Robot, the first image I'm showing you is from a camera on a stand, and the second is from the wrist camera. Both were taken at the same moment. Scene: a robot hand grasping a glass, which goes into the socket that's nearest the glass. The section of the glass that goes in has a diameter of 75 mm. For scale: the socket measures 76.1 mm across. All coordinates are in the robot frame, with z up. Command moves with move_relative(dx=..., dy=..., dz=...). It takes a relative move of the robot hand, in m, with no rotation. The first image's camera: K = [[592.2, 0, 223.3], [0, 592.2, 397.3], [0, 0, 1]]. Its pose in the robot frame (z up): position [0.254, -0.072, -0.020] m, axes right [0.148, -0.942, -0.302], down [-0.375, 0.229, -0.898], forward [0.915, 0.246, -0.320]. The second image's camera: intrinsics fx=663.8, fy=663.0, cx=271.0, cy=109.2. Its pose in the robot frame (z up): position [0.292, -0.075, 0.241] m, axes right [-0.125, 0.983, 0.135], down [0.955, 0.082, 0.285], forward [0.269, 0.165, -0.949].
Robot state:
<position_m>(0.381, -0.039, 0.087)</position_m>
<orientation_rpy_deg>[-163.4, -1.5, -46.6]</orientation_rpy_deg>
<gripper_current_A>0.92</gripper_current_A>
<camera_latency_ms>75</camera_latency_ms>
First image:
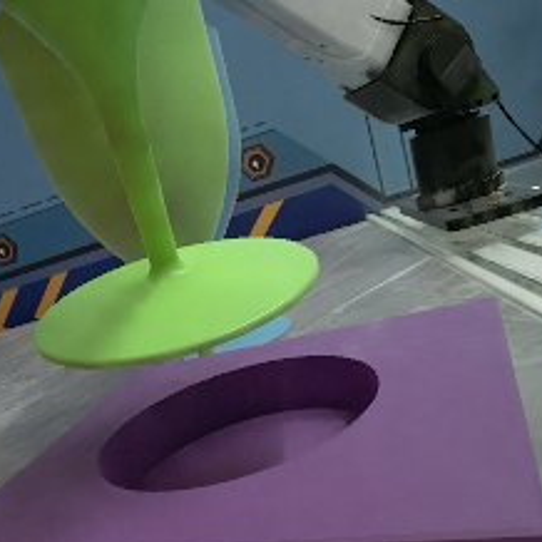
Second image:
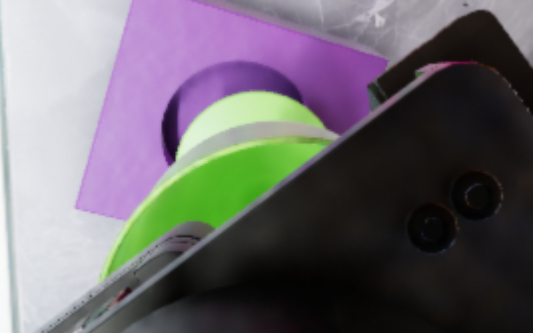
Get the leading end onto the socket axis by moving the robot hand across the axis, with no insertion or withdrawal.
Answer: move_relative(dx=-0.007, dy=-0.007, dz=0.000)
